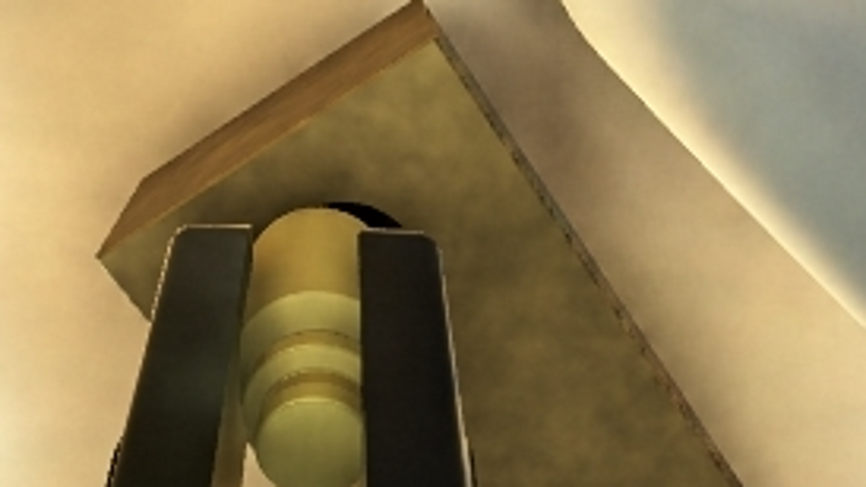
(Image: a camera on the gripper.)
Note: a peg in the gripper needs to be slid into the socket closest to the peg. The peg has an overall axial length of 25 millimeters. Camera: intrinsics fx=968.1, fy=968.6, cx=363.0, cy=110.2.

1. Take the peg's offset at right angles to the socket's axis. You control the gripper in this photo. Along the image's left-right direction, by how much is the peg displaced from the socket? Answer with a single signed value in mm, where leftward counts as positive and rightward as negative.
+3 mm

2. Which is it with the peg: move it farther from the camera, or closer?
Move it farther from the camera, 2 mm.

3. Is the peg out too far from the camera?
No

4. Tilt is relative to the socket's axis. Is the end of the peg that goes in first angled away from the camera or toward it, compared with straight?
toward
